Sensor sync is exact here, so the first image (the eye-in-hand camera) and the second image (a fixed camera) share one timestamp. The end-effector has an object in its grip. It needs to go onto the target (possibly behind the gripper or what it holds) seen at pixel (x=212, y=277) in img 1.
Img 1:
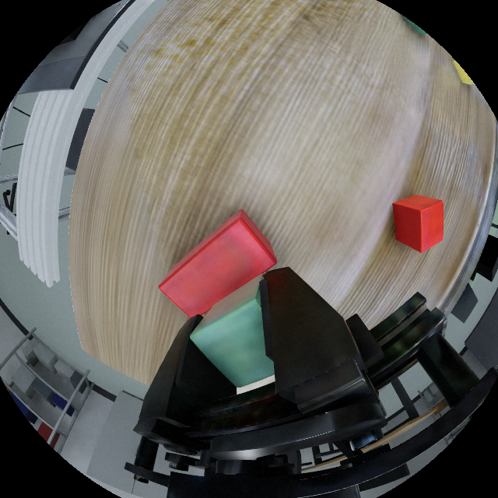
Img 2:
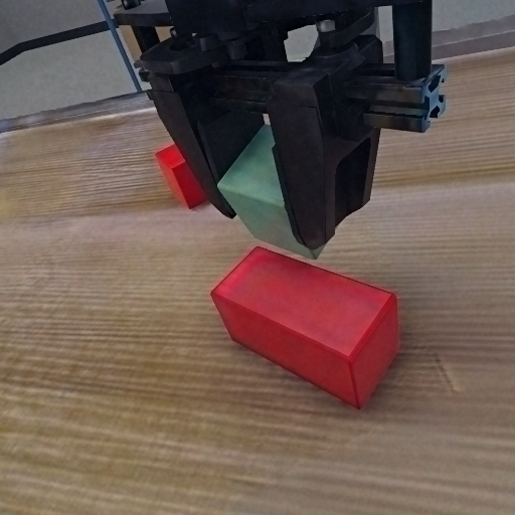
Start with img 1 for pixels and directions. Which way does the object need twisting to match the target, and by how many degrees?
Counterclockwise, 2°
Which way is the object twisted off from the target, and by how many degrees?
Clockwise, 2°
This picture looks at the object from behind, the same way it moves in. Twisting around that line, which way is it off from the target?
Clockwise.
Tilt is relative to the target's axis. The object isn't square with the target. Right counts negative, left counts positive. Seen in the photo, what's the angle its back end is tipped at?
10°
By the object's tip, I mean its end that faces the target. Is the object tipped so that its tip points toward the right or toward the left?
Its tip points toward the right.
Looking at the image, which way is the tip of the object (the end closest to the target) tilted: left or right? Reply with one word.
right
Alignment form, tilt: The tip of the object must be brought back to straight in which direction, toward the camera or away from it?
The tip must be brought back 11° toward the camera.
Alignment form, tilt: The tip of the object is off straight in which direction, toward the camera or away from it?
The tip is off straight by 11° away from the camera.
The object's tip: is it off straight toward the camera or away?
Away, by 11°.
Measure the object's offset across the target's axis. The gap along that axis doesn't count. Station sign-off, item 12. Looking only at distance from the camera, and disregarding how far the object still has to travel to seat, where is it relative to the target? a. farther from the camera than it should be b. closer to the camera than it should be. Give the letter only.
a
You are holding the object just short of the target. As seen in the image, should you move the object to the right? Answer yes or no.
No
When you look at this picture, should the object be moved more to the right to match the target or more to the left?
left
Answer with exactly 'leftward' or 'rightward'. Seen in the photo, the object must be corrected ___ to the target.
leftward
